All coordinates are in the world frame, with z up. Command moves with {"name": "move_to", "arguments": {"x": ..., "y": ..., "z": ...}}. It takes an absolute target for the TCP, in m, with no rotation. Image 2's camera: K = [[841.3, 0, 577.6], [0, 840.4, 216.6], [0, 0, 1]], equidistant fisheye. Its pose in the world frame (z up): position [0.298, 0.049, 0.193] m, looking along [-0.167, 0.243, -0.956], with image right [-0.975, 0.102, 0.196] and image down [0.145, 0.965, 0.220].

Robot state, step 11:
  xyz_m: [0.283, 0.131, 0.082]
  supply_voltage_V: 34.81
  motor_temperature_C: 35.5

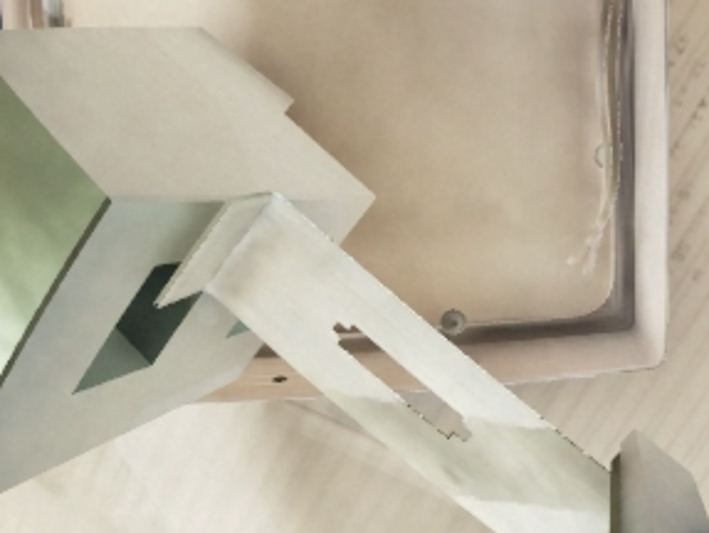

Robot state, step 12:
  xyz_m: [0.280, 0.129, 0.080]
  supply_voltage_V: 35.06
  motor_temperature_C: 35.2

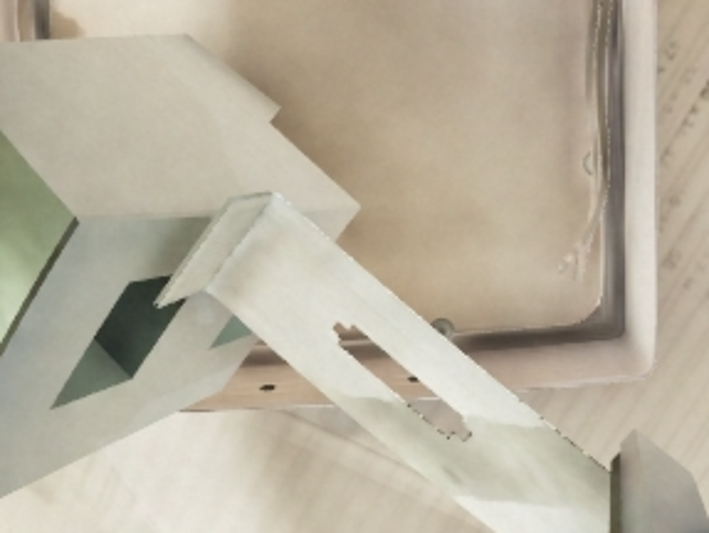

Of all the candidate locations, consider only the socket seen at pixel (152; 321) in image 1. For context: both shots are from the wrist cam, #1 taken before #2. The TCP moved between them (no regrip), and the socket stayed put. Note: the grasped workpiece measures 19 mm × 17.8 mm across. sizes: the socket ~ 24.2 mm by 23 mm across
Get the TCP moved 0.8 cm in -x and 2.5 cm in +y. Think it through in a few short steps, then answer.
Now at [0.280, 0.129, 0.080]
Move by [-0.008, 0.025, 0.000]
x: 0.280 - 0.008 = 0.272
y: 0.129 + 0.025 = 0.154
z: 0.080 + 0.000 = 0.080
Answer: {"name": "move_to", "arguments": {"x": 0.272, "y": 0.154, "z": 0.080}}
